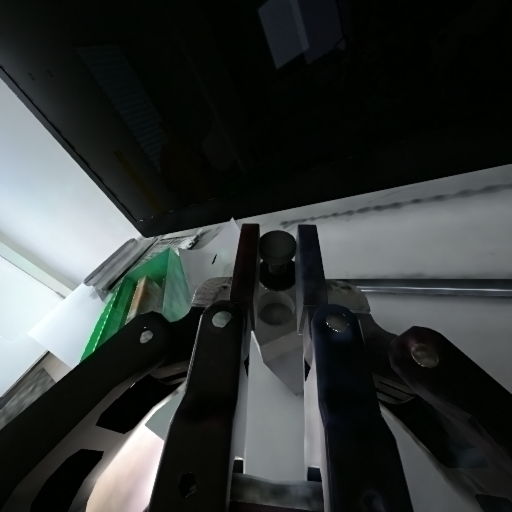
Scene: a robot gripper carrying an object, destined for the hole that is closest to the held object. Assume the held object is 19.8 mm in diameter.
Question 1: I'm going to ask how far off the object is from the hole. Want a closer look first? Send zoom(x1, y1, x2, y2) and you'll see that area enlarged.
zoom(190, 230, 320, 360)
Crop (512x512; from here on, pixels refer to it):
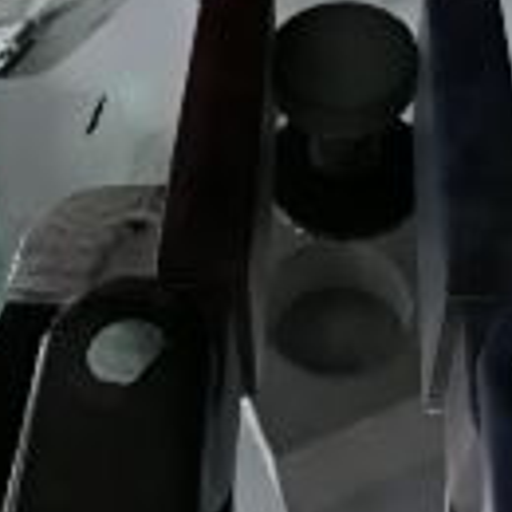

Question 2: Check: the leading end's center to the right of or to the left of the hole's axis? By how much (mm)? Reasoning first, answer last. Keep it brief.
Leading end at (345, 177), hole at (334, 303)
Gap along the axis ≈ 26.2 mm
Pushed straight in, it lands at (352, 285)
Its miss has a component of 18.7 px right
Scale that way ≈ 7.0 px/mm
Offset = 18.7 / 7.0 = 2.7 mm
Answer: 2.7 mm right

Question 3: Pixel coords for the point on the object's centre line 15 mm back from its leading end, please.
(343, 94)

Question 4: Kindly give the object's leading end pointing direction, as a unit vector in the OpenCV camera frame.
[0.09, 0.66, 0.74]

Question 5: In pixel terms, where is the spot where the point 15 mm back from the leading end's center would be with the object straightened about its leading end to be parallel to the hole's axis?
(340, 94)
